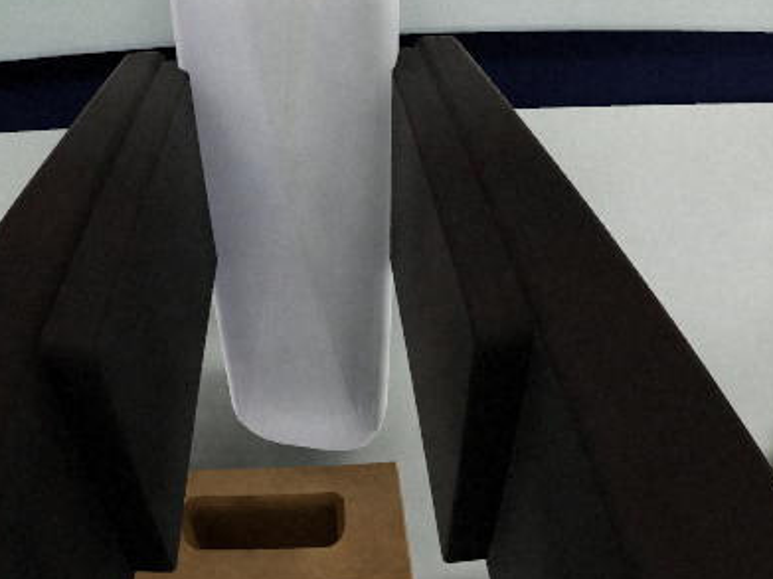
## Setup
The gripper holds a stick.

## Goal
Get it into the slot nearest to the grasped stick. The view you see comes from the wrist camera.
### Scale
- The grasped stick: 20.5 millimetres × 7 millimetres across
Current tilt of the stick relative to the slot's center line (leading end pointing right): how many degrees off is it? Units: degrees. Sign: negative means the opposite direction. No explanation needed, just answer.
0

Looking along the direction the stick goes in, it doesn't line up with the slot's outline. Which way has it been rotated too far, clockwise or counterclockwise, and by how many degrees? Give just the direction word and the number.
clockwise 13

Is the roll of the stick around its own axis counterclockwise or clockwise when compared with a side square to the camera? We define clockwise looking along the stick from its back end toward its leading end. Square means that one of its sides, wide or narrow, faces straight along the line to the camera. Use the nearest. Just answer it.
clockwise

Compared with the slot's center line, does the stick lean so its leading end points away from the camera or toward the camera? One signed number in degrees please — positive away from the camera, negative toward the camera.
1

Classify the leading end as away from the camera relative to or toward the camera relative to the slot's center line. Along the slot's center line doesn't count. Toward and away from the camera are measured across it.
away

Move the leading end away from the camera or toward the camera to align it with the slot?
toward

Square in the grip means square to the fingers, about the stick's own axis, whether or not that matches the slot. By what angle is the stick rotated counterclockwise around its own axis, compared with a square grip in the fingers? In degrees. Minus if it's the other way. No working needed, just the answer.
-13

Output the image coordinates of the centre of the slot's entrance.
(262, 521)

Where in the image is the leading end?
(310, 434)

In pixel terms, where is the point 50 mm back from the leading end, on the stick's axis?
(288, 115)

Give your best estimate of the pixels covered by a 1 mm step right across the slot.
7.3

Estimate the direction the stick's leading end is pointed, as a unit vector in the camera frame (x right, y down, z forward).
[0.03, 0.85, 0.53]

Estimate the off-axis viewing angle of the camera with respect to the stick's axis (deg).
37°

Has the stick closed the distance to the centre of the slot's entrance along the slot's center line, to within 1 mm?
no

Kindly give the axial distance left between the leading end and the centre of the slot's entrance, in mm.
6.6 mm

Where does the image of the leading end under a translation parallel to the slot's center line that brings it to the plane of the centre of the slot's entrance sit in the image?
(313, 461)

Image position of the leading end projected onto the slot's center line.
(257, 496)
